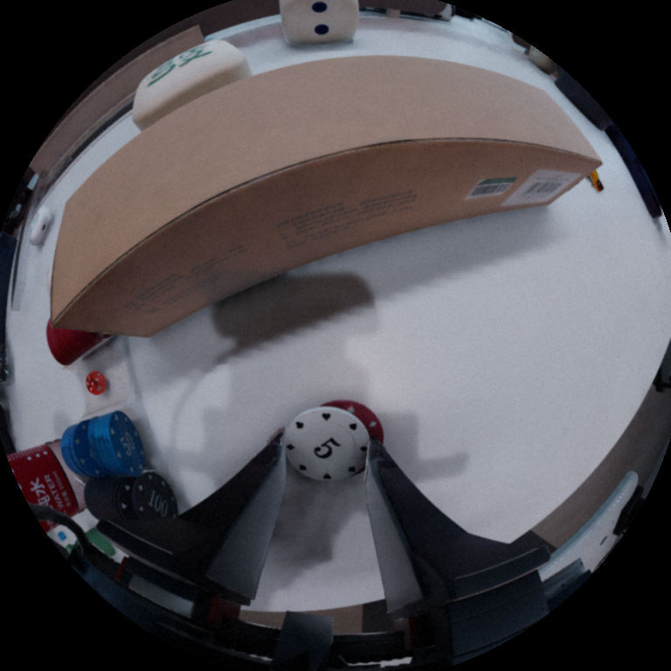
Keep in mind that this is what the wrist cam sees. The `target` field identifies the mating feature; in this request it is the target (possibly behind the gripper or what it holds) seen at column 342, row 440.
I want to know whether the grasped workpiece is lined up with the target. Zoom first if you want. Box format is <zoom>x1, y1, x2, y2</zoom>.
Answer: <zoom>220, 310, 430, 520</zoom>
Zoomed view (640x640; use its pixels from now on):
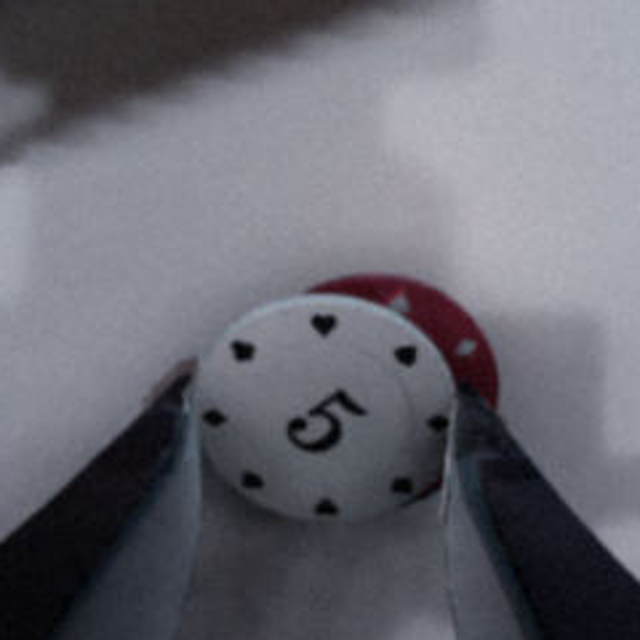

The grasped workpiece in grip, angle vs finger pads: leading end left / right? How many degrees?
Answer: Can't tell exactly from this view: somewhere between 5° left and 27° right. I'd look again from closer, or from another side.

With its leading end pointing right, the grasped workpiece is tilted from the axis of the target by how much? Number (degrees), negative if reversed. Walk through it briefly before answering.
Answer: Leading end at [325, 411]
10 mm back along its center line: [321, 447]
If it were straight, that would be at [323, 440]
The difference has a component of 1.7 px left
At about 7.37 px/mm, that's 1.7 / 7.37 = 0.2 mm
Its tail end leans asin(0.2 / 10) = 1° that way, so its leading end points right
Answer: 1

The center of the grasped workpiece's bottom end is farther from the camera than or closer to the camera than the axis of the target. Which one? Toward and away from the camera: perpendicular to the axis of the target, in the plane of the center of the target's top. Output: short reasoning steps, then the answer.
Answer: Leading end at [325, 411], target at [372, 398]
Gap along the axis ≈ 2.8 mm
Pushed straight on, it lands at [326, 404]
Its miss has a component of 6.3 px farther from the camera
Scale that way ≈ 5.89 px/mm
Offset = 6.3 / 5.89 = 1.1 mm
Answer: farther

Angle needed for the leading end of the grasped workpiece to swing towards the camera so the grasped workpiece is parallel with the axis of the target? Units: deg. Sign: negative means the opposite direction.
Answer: -7

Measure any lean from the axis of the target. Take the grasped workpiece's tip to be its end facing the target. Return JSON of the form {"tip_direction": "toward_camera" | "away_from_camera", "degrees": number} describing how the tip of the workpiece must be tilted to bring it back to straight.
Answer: {"tip_direction": "away_from_camera", "degrees": 7}

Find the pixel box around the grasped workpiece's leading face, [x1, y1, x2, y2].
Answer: [196, 292, 456, 511]

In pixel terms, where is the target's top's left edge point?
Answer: [243, 395]

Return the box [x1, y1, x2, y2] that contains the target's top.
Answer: [245, 276, 499, 505]

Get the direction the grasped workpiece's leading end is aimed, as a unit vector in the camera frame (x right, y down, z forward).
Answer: [0.03, -0.08, 1.00]

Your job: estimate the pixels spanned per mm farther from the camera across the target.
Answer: 5.9

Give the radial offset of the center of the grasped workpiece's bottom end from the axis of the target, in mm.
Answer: 7.1
